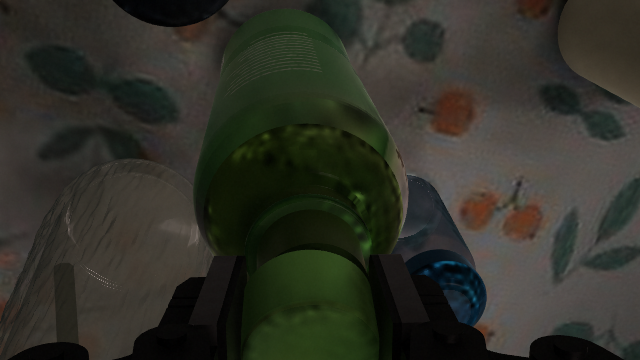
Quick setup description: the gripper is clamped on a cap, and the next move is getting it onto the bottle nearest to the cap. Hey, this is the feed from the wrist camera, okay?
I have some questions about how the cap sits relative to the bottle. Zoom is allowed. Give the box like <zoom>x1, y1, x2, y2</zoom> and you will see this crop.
<zoom>200, 140, 420, 360</zoom>
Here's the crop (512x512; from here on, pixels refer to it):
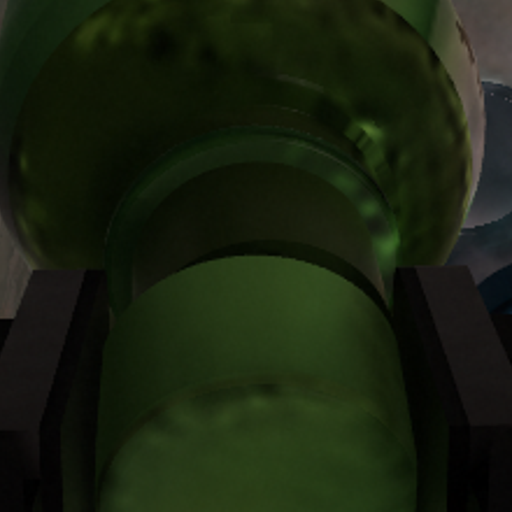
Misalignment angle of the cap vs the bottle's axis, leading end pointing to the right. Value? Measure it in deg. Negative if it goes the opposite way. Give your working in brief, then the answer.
Leading end at x=250, y=377
10 mm back along its center line: x=255, y=448
If it were straight, that would be at x=256, y=438
The difference has a component of 2.7 px to the left
At about 10.99 px/mm, that's 2.7 / 10.99 = 0.2 mm
Its rear end leans asin(0.2 / 10) = 1° that way, so its leading end points to the right
So: 1
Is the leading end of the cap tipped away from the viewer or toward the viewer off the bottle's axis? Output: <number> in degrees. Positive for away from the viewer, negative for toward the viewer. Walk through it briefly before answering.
If it were straight, the cap would be seen about 33° from end-on
It's seen about 40° from end-on
Its rear end leans 40 - 33 = 7° away from the viewer, so its leading end points toward the viewer
So: -7
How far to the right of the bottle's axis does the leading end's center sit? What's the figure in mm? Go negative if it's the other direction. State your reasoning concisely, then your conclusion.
Leading end at x=250, y=377, bottle at x=264, y=357
Gap along the axis ≈ 2.7 mm
Pushed straight on, it lands at x=248, y=361
Its miss has a component of 16.6 px to the left
Scale that way ≈ 10.2 px/mm
Offset = 16.6 / 10.2 = 1.6 mm
So: -1.6
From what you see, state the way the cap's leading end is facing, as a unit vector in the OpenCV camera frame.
[-0.06, -0.50, 0.86]
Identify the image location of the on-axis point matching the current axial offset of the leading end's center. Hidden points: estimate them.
x=266, y=372
